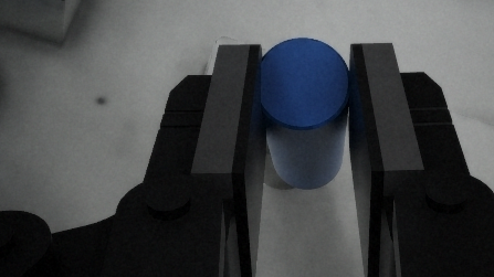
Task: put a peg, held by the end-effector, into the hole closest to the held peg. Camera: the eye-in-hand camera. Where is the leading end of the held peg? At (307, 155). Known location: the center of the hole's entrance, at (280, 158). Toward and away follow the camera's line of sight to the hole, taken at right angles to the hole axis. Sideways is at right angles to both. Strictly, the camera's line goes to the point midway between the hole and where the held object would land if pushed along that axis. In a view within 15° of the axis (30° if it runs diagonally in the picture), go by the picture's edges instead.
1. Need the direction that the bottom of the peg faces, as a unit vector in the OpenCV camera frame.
[-0.03, 0.30, 0.95]
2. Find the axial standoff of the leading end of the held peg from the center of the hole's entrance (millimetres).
19.1 mm
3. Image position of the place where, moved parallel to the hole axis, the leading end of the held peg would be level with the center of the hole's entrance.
(284, 190)
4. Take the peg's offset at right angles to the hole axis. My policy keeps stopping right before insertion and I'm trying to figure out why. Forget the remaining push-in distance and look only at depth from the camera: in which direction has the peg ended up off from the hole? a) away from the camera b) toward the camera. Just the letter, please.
b
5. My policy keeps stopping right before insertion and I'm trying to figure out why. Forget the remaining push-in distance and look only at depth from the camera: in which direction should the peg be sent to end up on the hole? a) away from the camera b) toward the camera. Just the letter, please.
a
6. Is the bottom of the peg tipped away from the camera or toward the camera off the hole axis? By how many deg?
Away, 21.8°
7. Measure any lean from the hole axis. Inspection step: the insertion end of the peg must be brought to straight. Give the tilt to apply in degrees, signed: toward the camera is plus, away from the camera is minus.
21.8°
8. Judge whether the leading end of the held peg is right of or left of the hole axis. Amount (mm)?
Right, 5.0 mm
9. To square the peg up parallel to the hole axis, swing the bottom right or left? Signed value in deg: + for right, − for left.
-8.7
